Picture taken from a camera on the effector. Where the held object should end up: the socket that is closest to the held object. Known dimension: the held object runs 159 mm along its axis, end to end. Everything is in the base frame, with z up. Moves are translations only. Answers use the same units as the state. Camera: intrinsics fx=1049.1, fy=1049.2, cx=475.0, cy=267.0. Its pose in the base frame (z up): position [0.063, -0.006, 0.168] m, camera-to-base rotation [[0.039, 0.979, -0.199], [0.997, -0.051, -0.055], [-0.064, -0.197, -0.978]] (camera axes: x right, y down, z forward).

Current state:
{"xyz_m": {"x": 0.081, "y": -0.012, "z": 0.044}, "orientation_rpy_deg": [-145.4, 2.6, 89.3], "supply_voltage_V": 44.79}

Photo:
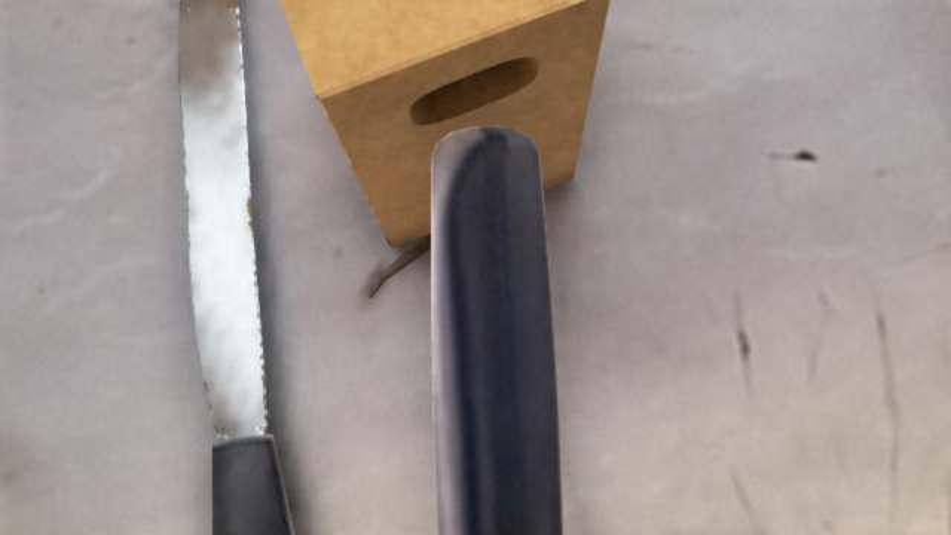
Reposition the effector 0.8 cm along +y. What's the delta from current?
{"x": 0.000, "y": 0.008, "z": 0.000}

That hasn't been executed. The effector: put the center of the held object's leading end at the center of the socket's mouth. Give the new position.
{"x": 0.077, "y": -0.013, "z": 0.044}
